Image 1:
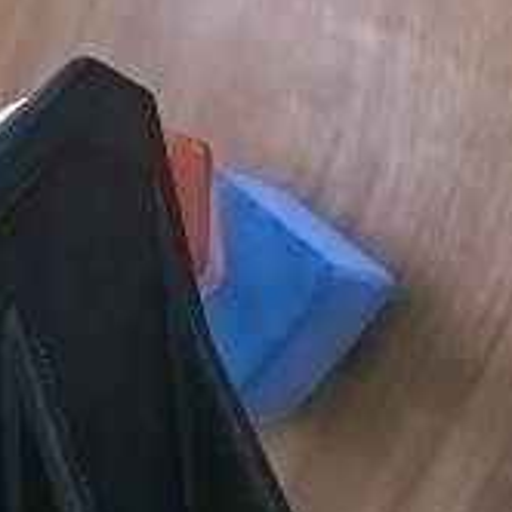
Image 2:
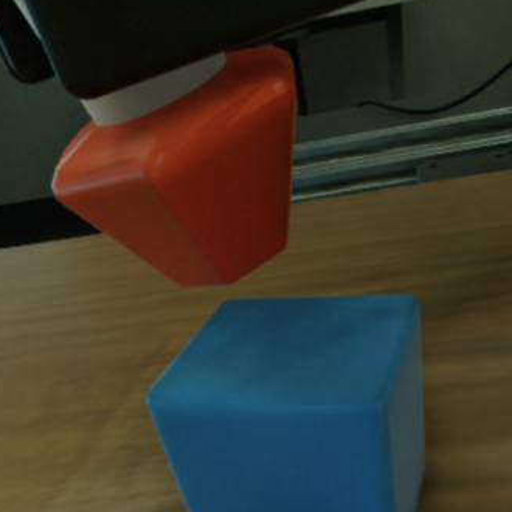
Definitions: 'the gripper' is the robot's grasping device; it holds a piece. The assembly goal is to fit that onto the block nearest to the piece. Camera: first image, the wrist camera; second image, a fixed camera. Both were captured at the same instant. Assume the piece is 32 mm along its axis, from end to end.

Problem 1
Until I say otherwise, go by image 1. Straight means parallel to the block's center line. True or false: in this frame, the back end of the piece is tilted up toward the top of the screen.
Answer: True

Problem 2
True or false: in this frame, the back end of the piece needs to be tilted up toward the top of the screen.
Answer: False

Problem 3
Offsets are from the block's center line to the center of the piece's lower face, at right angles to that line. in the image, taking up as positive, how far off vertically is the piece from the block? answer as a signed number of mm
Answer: +3.9 mm

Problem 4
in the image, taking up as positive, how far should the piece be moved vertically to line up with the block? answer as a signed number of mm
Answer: -3.9 mm

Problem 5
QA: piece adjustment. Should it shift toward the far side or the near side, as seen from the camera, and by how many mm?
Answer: Far side, 2.2 mm

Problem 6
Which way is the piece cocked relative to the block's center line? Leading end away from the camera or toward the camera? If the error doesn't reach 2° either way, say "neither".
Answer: toward

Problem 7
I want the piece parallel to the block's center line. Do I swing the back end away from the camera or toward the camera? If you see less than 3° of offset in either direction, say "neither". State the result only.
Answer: toward
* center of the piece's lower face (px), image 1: (179, 260)
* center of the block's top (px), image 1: (202, 293)
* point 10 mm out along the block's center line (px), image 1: (165, 288)
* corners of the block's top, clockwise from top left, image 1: (199, 153), (338, 270), (204, 436), (86, 308)
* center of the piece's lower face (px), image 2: (234, 254)
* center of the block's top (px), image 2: (286, 338)
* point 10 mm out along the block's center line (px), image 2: (272, 261)
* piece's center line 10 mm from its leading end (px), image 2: (196, 169)
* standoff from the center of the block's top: 11.1 mm
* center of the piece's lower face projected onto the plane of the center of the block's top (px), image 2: (254, 339)
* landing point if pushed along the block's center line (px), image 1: (220, 268)

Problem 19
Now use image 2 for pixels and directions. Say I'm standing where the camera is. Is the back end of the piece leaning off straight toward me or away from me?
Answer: Toward

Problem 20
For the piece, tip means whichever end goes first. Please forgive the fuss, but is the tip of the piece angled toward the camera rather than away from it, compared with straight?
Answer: No
